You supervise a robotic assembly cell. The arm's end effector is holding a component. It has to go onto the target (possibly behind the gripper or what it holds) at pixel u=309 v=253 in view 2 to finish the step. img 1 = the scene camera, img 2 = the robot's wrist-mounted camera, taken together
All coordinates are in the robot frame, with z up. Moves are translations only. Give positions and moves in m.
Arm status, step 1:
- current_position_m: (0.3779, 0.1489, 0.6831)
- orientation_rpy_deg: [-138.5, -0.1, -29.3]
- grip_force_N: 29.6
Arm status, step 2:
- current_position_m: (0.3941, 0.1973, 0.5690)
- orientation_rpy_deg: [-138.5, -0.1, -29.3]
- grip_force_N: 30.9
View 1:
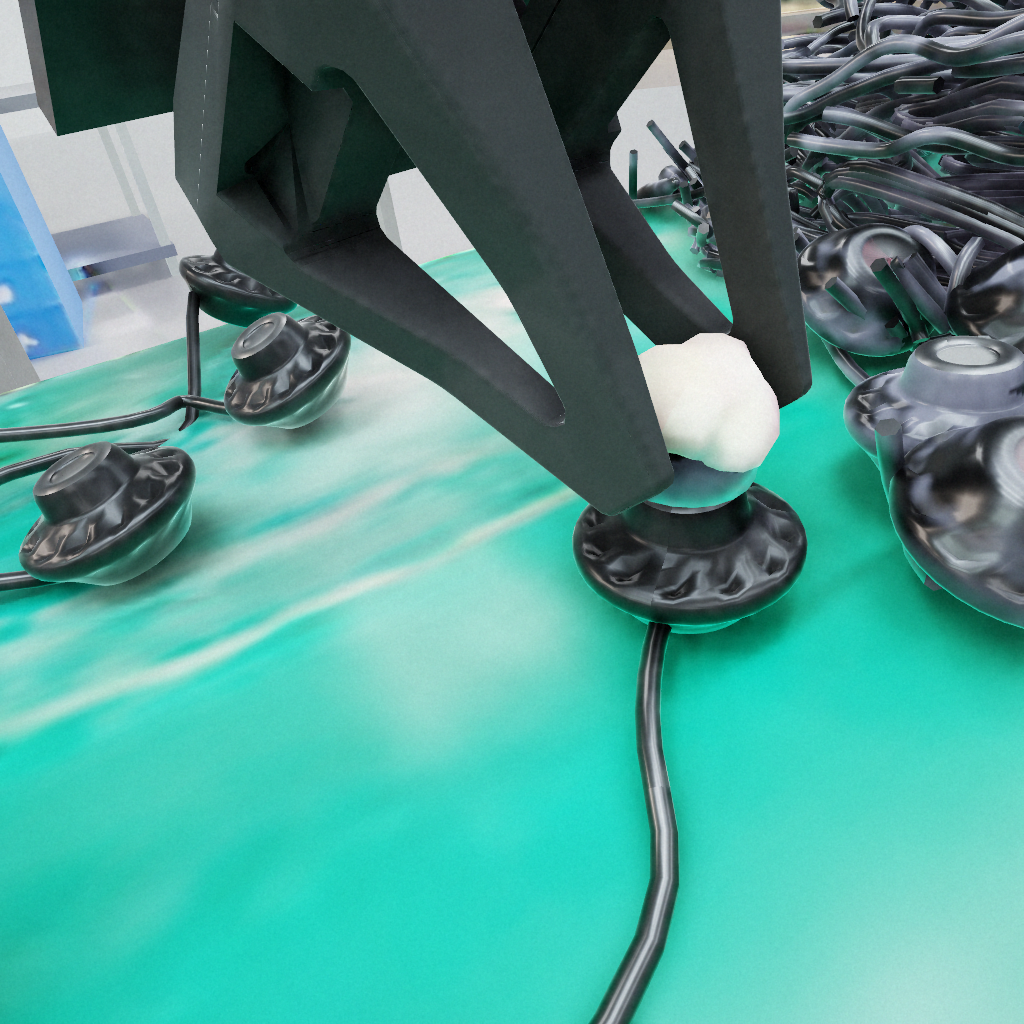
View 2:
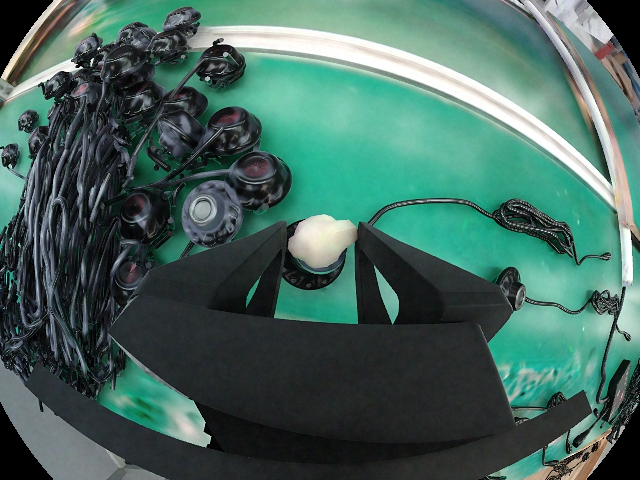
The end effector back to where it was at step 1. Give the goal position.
(0.3779, 0.1489, 0.6831)
